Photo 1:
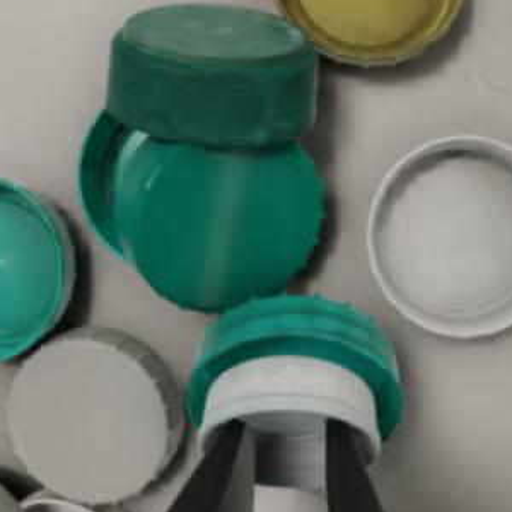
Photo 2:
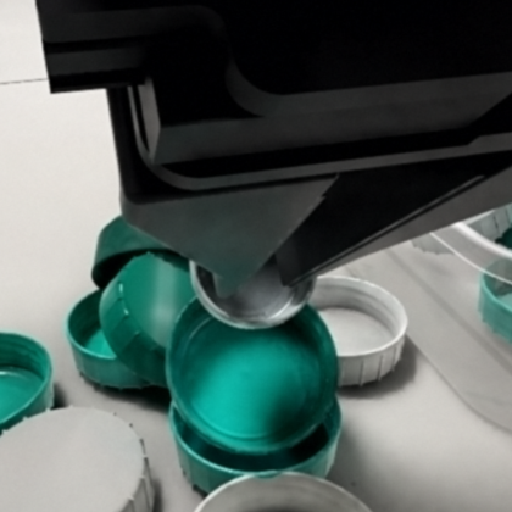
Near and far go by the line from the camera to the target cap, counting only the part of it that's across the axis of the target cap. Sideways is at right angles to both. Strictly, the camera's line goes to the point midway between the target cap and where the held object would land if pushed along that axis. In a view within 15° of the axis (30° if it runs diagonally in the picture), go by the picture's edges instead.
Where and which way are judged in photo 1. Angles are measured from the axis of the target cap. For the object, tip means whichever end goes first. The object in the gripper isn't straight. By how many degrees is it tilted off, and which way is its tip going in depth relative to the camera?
9°, tip toward the camera
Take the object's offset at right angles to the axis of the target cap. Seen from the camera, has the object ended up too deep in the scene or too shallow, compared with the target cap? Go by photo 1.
Too shallow
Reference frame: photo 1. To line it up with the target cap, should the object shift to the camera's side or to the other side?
the other side
